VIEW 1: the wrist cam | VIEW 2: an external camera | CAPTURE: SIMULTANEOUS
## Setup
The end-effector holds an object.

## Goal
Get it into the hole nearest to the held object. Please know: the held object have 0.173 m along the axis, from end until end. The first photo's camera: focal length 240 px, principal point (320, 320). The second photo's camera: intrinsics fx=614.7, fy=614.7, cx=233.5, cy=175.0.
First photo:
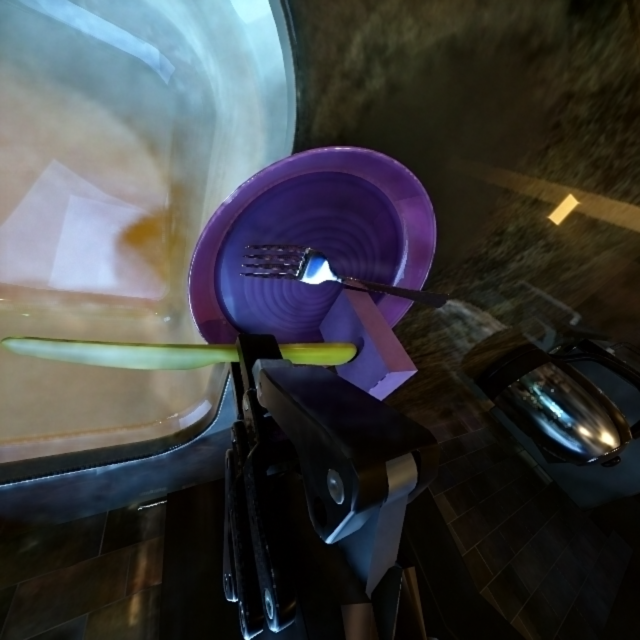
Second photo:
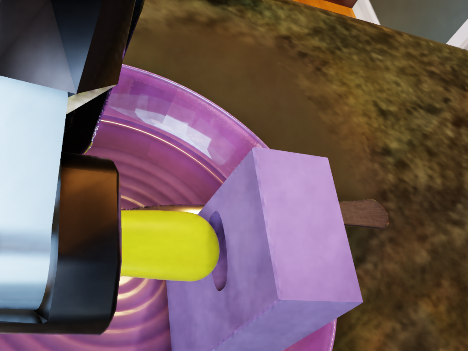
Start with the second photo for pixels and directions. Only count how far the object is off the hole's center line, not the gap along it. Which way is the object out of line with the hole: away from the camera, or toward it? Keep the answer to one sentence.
It is out of line toward the camera.

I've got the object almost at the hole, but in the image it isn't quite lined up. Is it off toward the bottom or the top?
top

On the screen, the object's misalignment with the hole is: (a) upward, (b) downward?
(a) upward

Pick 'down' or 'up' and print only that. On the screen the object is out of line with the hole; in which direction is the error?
up
